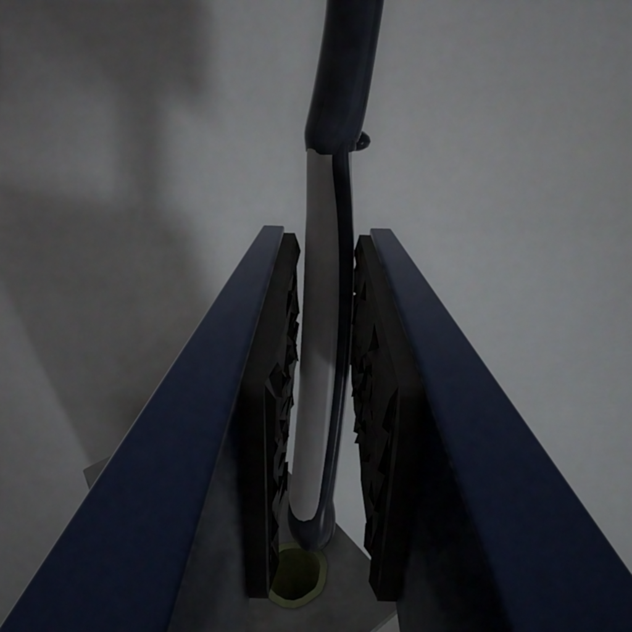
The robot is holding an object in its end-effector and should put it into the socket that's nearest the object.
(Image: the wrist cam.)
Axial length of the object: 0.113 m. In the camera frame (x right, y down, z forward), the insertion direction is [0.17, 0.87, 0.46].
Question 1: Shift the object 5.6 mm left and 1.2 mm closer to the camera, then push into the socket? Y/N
No. Swing the object's rear end 12.6 deg left, pivoting on its leading end. Then make that move, and guide it straight in.
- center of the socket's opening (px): (293, 572)
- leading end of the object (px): (310, 537)
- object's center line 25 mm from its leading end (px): (315, 445)
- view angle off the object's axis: 41.6 deg
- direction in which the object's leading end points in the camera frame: [-0.05, 0.91, 0.41]
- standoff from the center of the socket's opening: 7.2 mm
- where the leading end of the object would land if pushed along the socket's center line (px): (315, 559)
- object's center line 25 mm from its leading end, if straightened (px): (288, 451)
